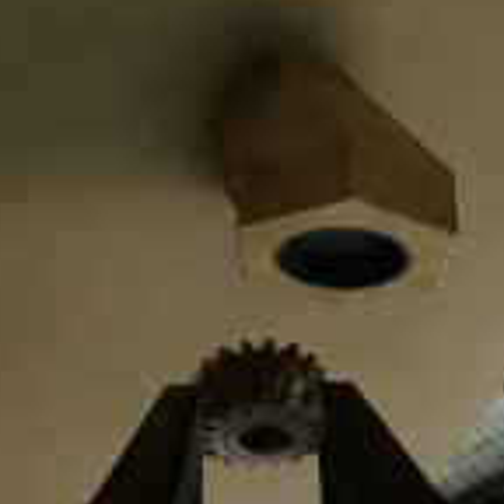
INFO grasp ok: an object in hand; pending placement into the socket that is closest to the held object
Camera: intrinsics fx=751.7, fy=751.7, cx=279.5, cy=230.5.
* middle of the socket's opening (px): (343, 261)
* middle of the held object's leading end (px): (259, 378)
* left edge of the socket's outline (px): (280, 258)
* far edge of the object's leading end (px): (261, 412)
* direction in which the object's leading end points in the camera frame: [-0.04, -0.71, 0.70]
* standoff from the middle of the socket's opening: 2.12 cm
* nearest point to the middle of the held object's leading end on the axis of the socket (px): (341, 380)
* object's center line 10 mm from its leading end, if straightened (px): (254, 440)
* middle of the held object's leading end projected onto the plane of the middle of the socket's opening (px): (267, 260)

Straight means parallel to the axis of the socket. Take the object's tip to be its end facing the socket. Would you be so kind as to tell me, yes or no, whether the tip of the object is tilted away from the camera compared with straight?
Yes

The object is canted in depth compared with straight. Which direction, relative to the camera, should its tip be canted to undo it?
Toward the camera
